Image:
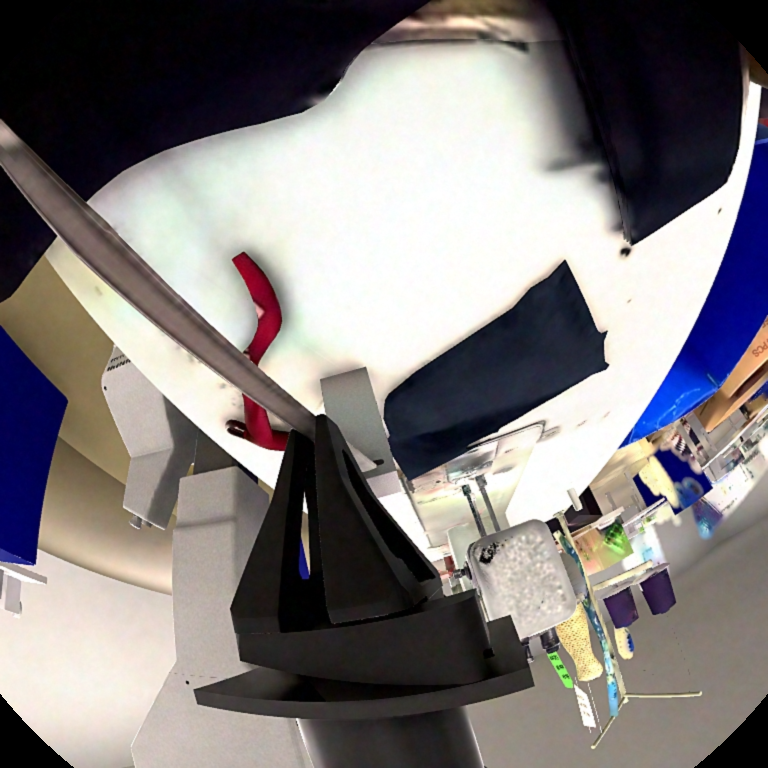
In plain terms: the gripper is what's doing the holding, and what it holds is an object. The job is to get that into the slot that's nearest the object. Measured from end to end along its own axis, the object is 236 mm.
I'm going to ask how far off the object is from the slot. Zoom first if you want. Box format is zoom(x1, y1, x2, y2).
zoom(330, 400, 430, 500)
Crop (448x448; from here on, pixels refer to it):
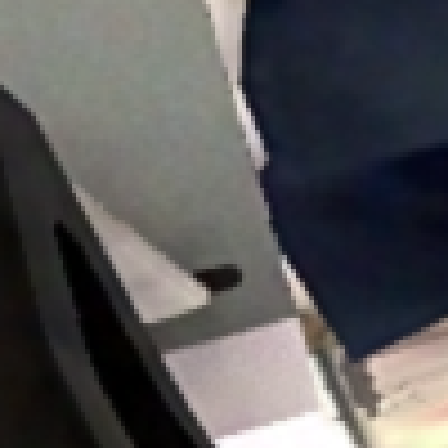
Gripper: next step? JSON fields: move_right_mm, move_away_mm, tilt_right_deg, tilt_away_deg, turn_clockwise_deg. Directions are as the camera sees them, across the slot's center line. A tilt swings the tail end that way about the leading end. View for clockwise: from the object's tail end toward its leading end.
{"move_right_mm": 4.2, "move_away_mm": 8.4, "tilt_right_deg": 12, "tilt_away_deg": 8, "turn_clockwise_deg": 0}
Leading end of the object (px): [173, 308]
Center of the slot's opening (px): [196, 284]
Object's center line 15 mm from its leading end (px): [134, 281]
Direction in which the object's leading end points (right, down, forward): [0.28, 0.45, 0.85]
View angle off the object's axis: 23°
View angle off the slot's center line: 27°
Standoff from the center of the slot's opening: 12.0 mm
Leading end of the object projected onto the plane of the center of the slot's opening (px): [187, 344]
